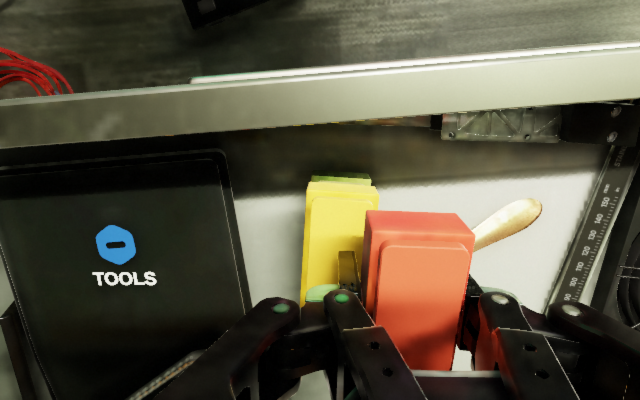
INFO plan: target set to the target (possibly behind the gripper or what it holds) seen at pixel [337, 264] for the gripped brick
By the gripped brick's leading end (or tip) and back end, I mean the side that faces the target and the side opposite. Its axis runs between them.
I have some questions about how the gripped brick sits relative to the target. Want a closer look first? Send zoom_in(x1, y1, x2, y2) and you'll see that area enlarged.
zoom_in(260, 120, 540, 400)
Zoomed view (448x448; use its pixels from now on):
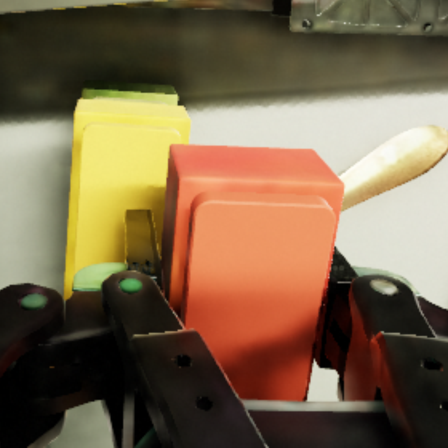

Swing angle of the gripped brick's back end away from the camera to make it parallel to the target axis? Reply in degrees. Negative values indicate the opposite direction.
-6

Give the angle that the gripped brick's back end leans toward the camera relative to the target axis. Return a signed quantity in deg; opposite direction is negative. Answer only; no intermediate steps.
-6

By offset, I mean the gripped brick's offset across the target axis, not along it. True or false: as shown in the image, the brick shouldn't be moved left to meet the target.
False

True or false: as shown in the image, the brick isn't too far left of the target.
True

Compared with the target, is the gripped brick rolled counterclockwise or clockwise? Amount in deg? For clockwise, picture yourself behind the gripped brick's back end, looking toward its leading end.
counterclockwise, 2°

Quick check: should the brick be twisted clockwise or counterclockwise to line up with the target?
clockwise
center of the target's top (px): (124, 230)
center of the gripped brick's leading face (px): (227, 272)
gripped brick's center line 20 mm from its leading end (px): (244, 324)
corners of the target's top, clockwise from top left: (81, 123), (184, 131), (164, 330), (68, 322)
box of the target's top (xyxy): [68, 123, 184, 330]
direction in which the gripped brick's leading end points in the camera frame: [0.02, -0.33, 0.95]
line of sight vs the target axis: 22°
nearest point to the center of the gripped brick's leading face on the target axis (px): (125, 272)
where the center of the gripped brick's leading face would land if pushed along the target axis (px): (211, 230)
